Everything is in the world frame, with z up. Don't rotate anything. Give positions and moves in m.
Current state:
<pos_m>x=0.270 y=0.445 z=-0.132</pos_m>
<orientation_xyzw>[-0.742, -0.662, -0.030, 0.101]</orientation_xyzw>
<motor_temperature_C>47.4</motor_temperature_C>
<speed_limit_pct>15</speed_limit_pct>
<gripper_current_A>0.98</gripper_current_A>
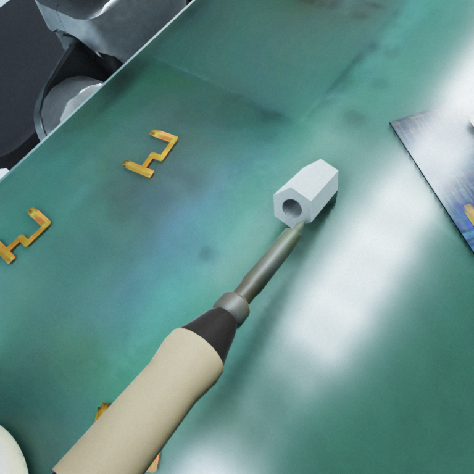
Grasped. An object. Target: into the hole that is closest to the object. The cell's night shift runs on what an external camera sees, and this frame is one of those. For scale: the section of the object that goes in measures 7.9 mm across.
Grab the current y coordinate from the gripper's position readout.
0.445
